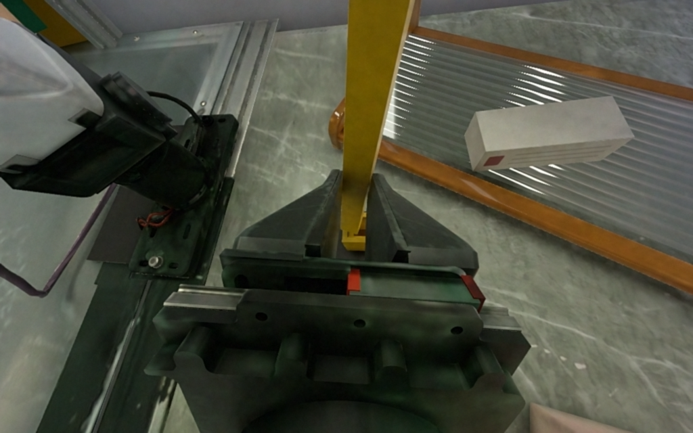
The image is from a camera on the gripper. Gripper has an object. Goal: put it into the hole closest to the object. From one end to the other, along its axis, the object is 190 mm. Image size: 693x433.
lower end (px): (351, 225)
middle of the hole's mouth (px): (358, 227)
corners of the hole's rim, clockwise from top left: (348, 217), (369, 217), (368, 237), (347, 236)
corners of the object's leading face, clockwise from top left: (346, 216), (361, 220), (356, 234), (341, 230)
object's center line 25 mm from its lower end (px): (353, 212)
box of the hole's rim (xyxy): [347, 217, 369, 237]
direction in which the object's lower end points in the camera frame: [-0.04, 0.41, 0.91]
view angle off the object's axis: 22 deg
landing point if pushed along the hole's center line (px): (351, 226)
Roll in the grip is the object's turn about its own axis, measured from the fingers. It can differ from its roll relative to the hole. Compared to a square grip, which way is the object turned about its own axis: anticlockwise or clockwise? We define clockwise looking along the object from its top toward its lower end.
clockwise
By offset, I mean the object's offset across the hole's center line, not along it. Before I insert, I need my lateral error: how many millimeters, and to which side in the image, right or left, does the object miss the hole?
5.0 mm, left
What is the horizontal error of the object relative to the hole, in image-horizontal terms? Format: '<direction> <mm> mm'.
left 5.0 mm
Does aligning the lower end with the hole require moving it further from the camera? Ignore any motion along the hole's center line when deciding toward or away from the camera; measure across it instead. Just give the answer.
no
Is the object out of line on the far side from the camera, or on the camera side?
On the far side from the camera, 2.1 mm.
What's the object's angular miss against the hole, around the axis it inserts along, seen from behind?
15 degrees clockwise
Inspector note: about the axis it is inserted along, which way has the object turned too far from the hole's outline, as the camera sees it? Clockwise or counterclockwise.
clockwise
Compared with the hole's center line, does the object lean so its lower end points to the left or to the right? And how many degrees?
11 deg left
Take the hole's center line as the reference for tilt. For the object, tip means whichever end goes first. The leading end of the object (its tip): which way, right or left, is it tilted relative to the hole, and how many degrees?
Left, 11°
